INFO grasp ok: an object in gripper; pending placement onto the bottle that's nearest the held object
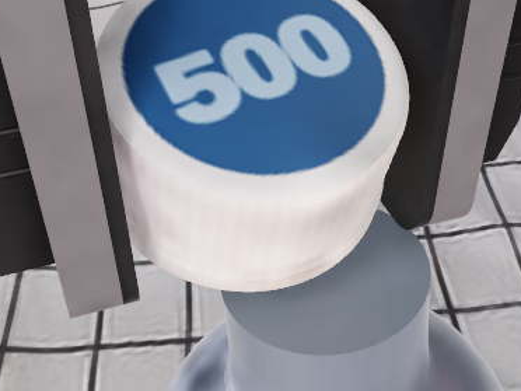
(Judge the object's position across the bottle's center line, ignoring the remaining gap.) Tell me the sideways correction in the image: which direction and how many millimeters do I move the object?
Right, 8.3 mm
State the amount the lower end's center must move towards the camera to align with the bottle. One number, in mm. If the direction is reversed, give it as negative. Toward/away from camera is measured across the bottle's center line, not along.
5.6
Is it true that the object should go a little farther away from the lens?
No
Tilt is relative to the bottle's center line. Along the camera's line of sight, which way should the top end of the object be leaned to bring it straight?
Away from the camera
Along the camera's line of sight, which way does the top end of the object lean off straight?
Toward the camera
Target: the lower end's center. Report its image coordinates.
(243,166)
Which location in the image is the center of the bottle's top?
(325,270)
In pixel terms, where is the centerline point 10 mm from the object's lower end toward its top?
(251,112)
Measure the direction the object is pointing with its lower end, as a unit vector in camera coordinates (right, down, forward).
[-0.18, 0.50, 0.85]
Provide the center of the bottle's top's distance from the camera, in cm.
9.5 cm
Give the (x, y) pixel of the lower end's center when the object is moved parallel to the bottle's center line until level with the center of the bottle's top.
(253,243)
